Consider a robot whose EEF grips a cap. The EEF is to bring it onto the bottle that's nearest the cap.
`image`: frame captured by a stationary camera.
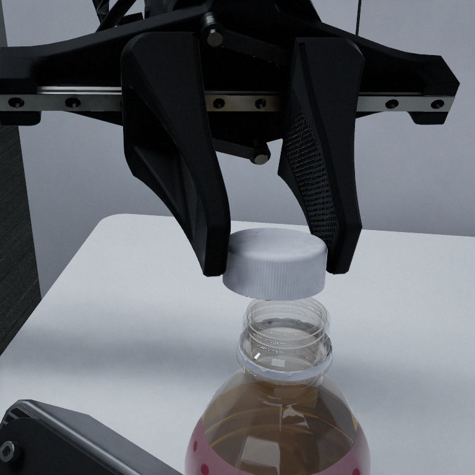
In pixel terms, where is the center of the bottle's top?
(287, 311)

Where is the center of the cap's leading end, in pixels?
(273, 282)

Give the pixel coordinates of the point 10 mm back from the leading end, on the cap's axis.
(275, 249)

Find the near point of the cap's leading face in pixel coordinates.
(271, 301)

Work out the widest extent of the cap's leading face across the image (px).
102 px

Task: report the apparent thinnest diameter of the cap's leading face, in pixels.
36 px

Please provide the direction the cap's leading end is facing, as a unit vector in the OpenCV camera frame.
[-0.04, 0.96, 0.29]

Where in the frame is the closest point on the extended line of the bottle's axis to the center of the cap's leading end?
(289, 276)

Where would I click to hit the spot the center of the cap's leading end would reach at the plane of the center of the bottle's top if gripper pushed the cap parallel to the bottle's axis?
(271, 316)

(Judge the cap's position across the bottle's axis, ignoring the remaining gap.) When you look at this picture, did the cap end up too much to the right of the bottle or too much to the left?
left

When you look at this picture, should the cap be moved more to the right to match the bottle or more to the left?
right

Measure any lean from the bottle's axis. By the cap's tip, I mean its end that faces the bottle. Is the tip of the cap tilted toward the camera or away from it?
toward

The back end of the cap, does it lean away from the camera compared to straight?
Yes

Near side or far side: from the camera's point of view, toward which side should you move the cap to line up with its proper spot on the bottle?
Far side

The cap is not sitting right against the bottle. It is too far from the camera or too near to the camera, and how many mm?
Too near to the camera, by 4 mm.

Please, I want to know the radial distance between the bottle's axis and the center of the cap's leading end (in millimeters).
6 mm
